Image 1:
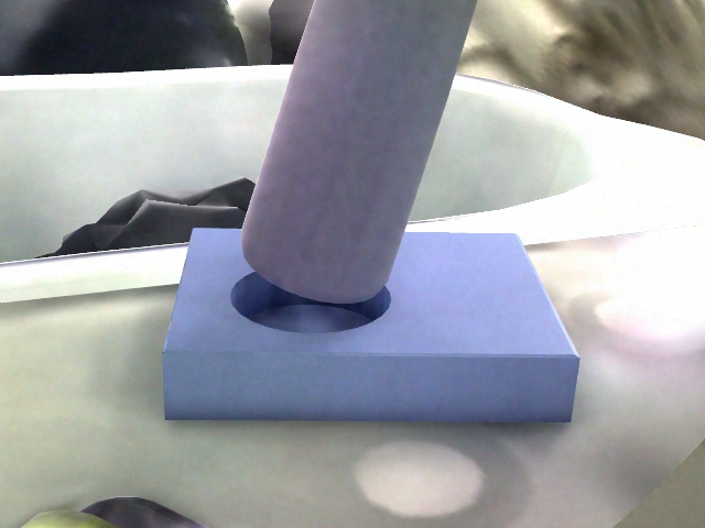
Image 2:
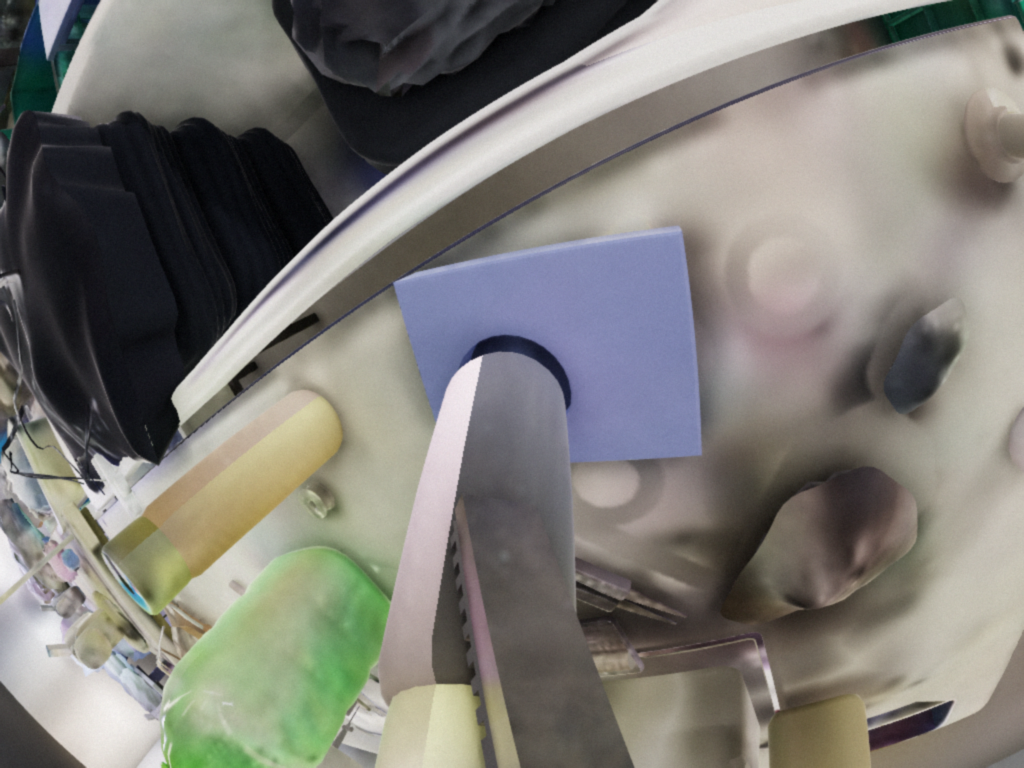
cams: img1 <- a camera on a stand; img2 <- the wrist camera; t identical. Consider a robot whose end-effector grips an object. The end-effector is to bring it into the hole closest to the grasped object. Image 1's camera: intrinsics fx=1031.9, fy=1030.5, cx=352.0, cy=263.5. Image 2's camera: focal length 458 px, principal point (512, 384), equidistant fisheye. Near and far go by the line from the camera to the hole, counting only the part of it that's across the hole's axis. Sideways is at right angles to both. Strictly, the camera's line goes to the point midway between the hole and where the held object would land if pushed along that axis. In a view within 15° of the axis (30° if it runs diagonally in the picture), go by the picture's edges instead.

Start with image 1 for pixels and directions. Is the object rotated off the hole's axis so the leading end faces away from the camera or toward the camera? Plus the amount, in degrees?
away, 3°
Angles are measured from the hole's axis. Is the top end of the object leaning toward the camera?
Yes
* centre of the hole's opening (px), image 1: (310, 295)
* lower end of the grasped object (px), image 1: (312, 265)
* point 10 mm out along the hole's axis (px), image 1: (311, 258)
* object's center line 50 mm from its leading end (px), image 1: (372, 76)
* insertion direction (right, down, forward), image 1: [-0.04, 0.91, 0.41]
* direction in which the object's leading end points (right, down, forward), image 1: [-0.29, 0.85, 0.43]
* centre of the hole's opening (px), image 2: (512, 391)
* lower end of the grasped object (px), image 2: (504, 403)
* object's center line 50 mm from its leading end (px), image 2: (494, 506)
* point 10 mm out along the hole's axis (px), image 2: (502, 405)
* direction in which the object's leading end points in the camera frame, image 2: [0.04, -0.43, 0.90]
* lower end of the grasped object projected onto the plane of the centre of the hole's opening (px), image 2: (512, 392)
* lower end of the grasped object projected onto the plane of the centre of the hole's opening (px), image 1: (311, 295)
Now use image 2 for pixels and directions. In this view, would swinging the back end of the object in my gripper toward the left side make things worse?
No
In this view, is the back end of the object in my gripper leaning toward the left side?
No
